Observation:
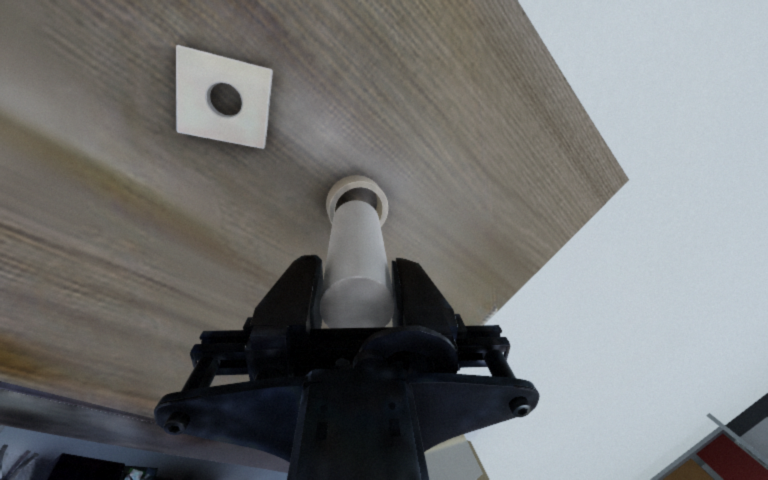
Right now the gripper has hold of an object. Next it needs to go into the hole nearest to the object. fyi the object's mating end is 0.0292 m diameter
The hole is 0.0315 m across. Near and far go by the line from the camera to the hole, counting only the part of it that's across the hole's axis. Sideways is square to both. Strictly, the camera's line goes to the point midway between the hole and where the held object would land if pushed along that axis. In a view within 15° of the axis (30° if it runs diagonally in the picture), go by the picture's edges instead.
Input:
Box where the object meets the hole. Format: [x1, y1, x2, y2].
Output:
[290, 170, 450, 330]
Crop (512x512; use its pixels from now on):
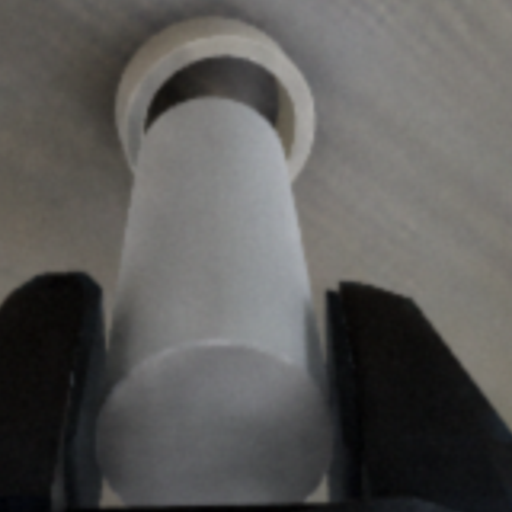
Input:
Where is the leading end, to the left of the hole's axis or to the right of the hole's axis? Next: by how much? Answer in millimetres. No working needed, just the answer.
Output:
5.1 mm left
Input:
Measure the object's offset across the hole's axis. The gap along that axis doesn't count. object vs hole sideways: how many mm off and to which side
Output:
5.1 mm, left
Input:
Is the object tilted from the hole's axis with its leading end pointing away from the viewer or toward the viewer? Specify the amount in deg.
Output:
5° away
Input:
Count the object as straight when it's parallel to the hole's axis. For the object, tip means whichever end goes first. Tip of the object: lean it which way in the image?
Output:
Left
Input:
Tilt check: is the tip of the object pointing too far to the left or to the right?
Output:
right
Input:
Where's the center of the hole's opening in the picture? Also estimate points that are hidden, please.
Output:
[221, 131]
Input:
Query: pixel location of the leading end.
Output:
[211, 167]
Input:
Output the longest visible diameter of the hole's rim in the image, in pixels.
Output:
157
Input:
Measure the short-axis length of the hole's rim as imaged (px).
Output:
144
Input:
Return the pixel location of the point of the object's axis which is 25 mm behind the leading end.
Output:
[212, 220]
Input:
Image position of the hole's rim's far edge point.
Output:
[252, 194]
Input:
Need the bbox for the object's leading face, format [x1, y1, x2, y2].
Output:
[137, 96, 285, 233]
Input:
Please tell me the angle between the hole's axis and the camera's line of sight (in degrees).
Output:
24
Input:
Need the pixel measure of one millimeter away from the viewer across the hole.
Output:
4.4
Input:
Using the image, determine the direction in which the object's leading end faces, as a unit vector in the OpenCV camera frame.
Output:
[-0.08, -0.42, 0.90]
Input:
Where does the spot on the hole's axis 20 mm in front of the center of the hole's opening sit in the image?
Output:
[241, 168]
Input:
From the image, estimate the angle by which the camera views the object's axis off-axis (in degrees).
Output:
22
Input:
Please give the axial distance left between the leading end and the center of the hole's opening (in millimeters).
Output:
13.5
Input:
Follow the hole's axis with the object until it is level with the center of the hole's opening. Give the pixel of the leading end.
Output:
[200, 142]
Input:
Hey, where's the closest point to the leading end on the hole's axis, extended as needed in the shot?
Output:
[234, 155]
